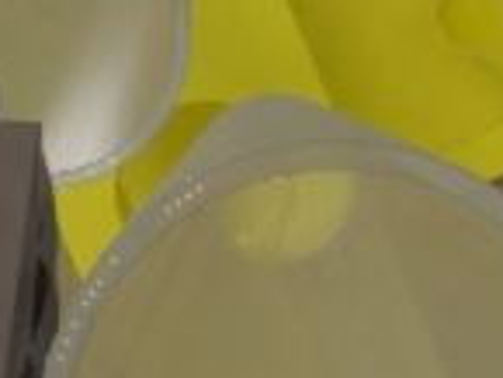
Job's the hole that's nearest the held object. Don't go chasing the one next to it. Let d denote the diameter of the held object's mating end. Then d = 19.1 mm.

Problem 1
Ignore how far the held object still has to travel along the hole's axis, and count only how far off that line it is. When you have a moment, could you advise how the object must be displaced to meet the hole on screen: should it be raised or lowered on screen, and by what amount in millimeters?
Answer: Lowered, 2.3 mm
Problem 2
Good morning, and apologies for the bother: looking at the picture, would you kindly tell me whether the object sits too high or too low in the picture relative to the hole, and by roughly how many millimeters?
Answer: Too high, by 2.3 mm
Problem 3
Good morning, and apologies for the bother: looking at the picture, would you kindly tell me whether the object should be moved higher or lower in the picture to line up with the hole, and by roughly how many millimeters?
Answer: Lower, by 2.3 mm
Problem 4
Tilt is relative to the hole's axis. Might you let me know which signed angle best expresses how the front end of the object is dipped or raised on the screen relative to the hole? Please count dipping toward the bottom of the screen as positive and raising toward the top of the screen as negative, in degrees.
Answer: +5°
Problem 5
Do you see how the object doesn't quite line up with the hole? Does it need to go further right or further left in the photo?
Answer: It needs to go further left.
